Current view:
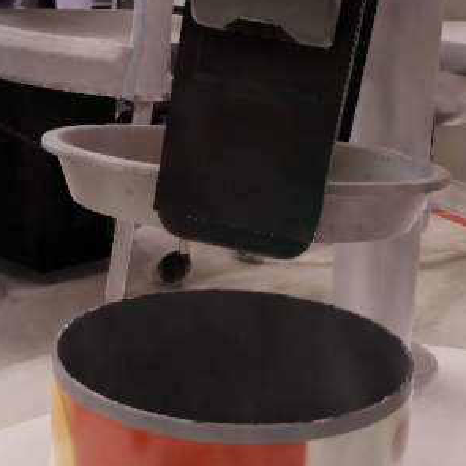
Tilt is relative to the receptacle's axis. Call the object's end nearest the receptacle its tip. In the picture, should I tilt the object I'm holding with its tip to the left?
No

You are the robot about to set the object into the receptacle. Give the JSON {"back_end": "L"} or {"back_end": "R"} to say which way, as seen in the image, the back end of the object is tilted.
{"back_end": "R"}

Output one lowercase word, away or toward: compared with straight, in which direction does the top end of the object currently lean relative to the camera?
away

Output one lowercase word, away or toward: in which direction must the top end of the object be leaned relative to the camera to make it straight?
toward

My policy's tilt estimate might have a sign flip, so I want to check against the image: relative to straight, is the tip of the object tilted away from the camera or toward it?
The tip is tilted toward the camera.
